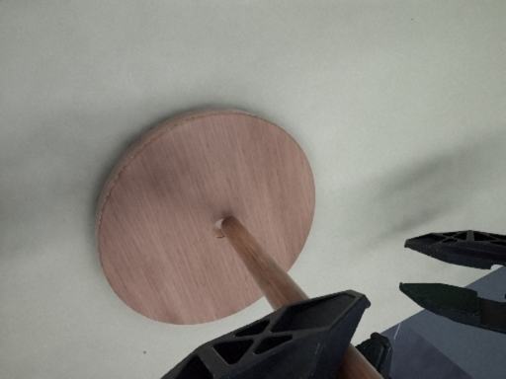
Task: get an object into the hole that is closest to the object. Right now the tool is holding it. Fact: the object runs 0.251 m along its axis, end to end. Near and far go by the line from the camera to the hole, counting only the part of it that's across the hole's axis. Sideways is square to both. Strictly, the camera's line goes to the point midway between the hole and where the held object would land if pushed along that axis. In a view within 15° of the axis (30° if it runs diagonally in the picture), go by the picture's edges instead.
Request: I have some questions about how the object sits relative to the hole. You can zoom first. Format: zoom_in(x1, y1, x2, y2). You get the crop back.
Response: zoom_in(170, 180, 270, 280)
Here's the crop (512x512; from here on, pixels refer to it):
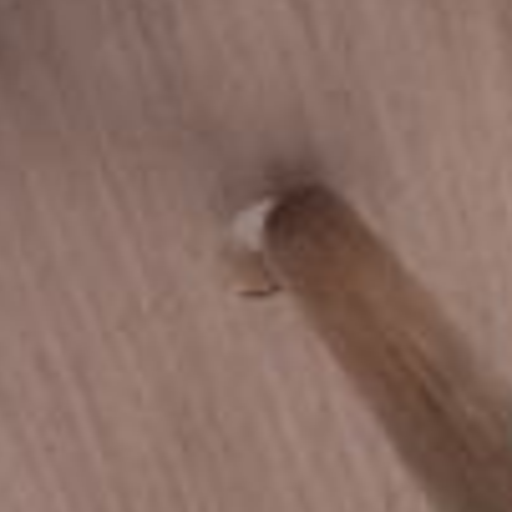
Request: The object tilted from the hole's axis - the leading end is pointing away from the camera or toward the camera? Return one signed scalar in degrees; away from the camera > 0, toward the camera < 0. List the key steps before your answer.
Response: If it were straight, the object would be seen about 37° from end-on
It's seen about 17° from end-on
Its tail end leans 37 - 17 = 20° toward the camera, so its leading end points away from the camera
So: +20
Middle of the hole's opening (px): (269,248)
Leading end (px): (308,232)
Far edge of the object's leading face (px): (340,267)
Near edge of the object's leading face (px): (276,197)
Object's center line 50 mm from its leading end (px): (402,355)
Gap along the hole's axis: 3.5 mm
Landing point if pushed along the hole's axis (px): (296,220)
